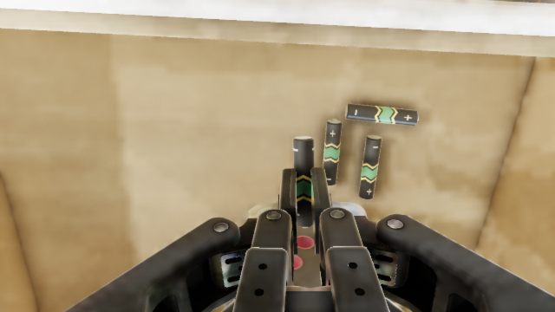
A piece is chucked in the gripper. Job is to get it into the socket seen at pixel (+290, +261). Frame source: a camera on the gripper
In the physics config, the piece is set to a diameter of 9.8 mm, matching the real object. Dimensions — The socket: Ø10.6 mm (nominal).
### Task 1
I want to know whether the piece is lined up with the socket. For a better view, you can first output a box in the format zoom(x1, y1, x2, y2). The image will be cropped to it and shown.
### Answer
zoom(190, 142, 360, 312)
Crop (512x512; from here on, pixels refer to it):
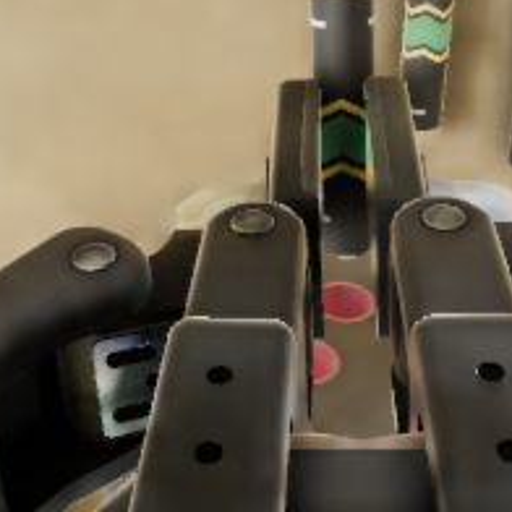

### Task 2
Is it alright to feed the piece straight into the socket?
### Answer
Not yet. Tilt the piece's tail end 5° to the right and 10° nearer to the camera, pivoting on its leading end. Shift the piece 5.7 mm to the left and 5.5 mm further from the camera. Then slide it straight in.

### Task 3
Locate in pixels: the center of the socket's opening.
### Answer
(304, 360)

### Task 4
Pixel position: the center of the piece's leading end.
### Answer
(347, 254)

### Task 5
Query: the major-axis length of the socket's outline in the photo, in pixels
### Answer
61 px

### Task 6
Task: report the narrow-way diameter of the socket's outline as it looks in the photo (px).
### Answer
39 px

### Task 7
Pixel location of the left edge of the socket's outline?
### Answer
(274, 357)

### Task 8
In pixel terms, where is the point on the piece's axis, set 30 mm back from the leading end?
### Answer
(343, 72)

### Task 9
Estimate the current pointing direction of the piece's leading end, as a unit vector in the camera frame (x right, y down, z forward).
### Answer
[0.04, 0.98, 0.21]

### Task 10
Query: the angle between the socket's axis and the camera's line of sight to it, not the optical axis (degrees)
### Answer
51°

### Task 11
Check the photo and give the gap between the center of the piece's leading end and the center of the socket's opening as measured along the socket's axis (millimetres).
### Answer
26.0 mm

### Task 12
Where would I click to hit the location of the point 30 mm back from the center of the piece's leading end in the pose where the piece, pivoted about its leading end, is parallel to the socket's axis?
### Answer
(361, 84)

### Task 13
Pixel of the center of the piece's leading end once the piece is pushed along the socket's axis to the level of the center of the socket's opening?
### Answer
(336, 384)
